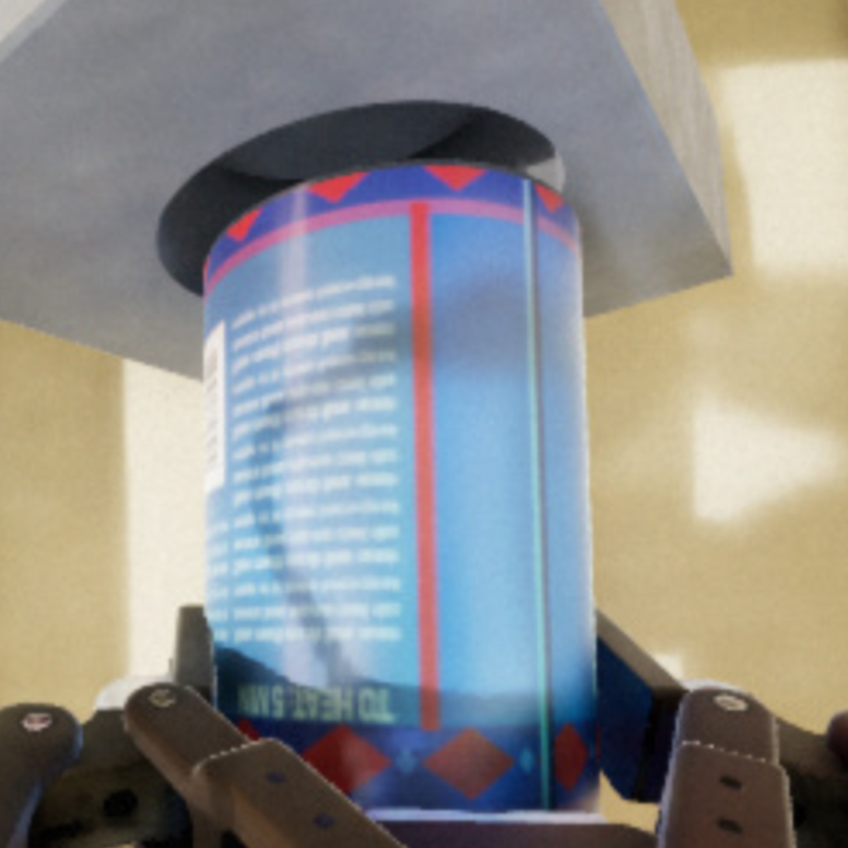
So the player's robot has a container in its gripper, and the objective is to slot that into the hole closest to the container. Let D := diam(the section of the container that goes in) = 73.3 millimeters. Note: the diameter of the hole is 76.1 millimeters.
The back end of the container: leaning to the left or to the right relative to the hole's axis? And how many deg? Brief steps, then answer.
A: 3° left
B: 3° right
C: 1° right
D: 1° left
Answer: Leading end at (382, 265)
50 mm back along its center line: (386, 505)
If it were straight, that would be at (400, 505)
The difference has a component of 14.0 px to the left
At about 5.11 px/mm, that's 14.0 / 5.11 = 2.7 mm
Its back end leans asin(2.7 / 50) = 3° that way, so its leading end points to the right
=> A
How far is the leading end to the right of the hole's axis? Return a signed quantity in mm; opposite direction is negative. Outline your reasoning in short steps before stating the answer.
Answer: Leading end at (382, 265), hole at (350, 234)
Gap along the axis ≈ 2.6 mm
Pushed straight in, it lands at (381, 253)
Its miss has a component of 29.5 px to the right
Scale that way ≈ 5.15 px/mm
Offset = 29.5 / 5.15 = 5.7 mm
=> +5.7
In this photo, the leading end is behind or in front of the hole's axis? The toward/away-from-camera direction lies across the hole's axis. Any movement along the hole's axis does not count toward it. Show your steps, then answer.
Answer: Leading end at (382, 265), hole at (350, 234)
Gap along the axis ≈ 2.6 mm
Pushed straight in, it lands at (381, 253)
Its miss has a component of 23.7 px away from the viewer
Scale that way ≈ 2.37 px/mm
Offset = 23.7 / 2.37 = 10.0 mm
=> Behind
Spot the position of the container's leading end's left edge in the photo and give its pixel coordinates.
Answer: (209, 285)
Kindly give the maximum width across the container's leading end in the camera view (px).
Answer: 376 px
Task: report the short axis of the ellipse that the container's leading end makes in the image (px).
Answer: 174 px
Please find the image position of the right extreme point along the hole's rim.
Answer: (559, 197)
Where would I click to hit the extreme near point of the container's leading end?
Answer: (378, 159)
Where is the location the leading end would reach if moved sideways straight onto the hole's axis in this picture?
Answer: (351, 247)
